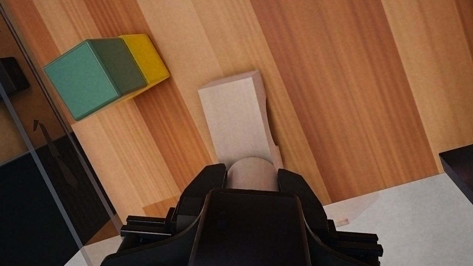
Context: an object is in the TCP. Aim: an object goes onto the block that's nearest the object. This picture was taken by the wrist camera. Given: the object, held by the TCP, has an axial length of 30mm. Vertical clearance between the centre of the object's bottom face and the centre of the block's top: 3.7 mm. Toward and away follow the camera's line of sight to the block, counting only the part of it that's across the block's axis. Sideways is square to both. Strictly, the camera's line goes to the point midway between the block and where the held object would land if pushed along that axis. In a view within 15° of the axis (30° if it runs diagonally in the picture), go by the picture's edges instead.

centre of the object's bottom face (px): (252, 181)
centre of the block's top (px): (239, 140)
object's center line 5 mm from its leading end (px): (252, 186)
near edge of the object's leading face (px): (263, 159)
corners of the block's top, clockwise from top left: (196, 89), (252, 76), (280, 189), (228, 197)
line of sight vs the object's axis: 30.8 deg
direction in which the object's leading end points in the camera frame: [0.07, -0.40, 0.92]
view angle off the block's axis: 21.4 deg
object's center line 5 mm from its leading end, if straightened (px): (251, 185)
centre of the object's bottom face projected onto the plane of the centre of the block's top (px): (254, 178)
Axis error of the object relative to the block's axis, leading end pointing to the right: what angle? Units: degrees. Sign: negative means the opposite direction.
-9.0
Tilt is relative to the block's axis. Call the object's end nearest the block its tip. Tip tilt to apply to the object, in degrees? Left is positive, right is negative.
-9.0°
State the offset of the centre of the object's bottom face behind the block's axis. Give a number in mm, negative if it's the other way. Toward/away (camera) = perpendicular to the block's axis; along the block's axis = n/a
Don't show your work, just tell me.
15.9
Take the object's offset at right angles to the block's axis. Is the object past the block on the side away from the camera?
Yes
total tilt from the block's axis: 9.4 deg
